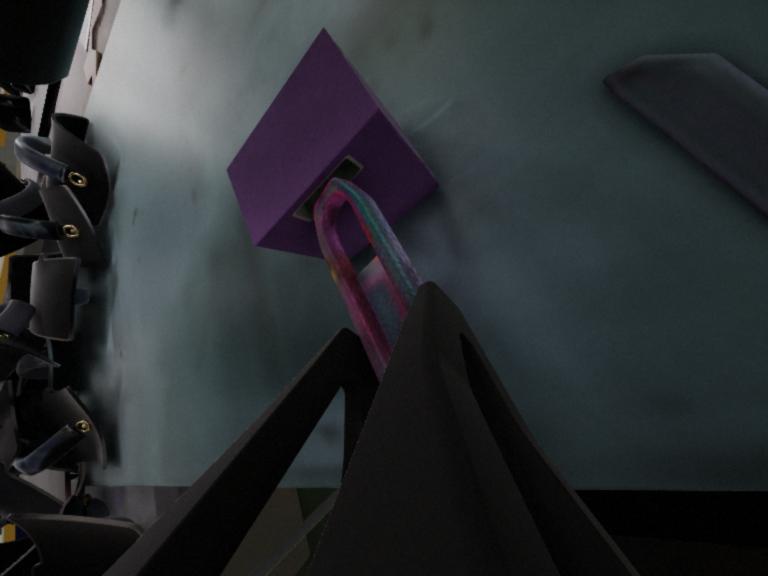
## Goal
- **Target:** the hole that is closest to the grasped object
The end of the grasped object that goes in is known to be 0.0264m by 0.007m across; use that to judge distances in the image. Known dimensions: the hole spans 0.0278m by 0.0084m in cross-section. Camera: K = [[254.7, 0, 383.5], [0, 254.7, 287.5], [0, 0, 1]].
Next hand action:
Roll the grasped object 14 degrees clockwise, as seen from its tail end. Then slide it straight in.

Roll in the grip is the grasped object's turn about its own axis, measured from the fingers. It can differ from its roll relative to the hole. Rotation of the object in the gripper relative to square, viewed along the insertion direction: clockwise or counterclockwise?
Counterclockwise

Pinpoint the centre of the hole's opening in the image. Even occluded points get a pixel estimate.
(327, 191)

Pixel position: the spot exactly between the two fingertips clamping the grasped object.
(394, 319)

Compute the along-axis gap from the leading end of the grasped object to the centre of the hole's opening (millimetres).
1.2 mm

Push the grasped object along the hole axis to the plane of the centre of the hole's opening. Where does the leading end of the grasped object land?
(328, 191)

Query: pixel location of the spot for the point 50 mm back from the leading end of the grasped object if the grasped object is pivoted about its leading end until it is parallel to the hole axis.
(392, 317)

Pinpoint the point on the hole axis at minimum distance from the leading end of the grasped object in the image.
(328, 194)
